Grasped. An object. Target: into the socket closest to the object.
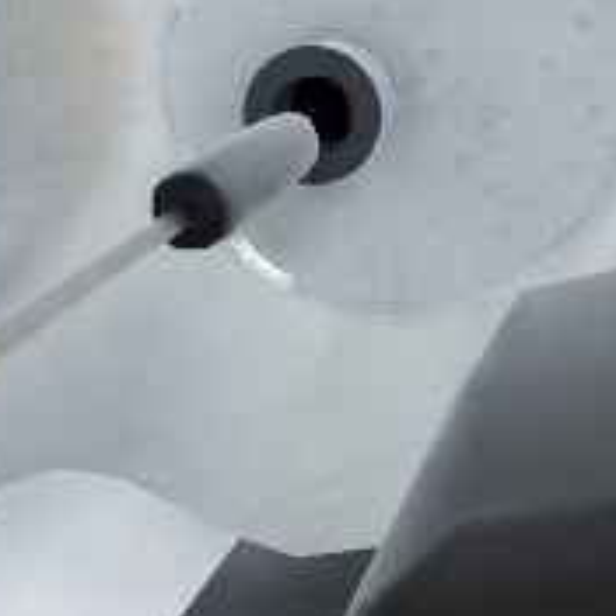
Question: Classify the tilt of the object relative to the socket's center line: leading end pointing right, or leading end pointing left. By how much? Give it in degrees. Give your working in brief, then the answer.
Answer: Leading end at (288, 143)
50 mm back along its center line: (232, 181)
If it were straight, that would be at (237, 178)
The difference has a component of 4.8 px left
At about 6.45 px/mm, that's 4.8 / 6.45 = 0.7 mm
Its back end leans asin(0.7 / 50) = 1° that way, so its leading end points right
Final answer: Right, 1°

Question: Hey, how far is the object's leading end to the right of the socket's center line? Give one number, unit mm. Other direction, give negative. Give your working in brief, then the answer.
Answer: Leading end at (288, 143), socket at (311, 115)
Gap along the axis ≈ 27.8 mm
Pushed straight in, it lands at (309, 129)
Its miss has a component of 2.1 px left
Scale that way ≈ 4.74 px/mm
Offset = 2.1 / 4.74 = 0.4 mm
Final answer: -0.4

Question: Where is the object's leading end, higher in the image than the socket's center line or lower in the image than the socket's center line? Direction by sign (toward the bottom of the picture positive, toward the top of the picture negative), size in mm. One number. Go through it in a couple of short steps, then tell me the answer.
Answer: Leading end at (288, 143), socket at (311, 115)
Gap along the axis ≈ 27.8 mm
Pushed straight in, it lands at (309, 129)
Its miss has a component of 13.5 px toward the bottom of the picture
Scale that way ≈ 4.76 px/mm
Offset = 13.5 / 4.76 = 2.8 mm
Final answer: 2.8

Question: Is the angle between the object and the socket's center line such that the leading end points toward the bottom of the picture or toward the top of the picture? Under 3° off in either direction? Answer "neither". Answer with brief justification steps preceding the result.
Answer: Leading end at (288, 143)
50 mm back along its center line: (232, 181)
If it were straight, that would be at (237, 178)
The difference has a component of 3.3 px toward the bottom of the picture
At about 6.51 px/mm, that's 3.3 / 6.51 = 0.5 mm
Its back end leans asin(0.5 / 50) = 1° that way, so its leading end points toward the top of the picture
Final answer: neither
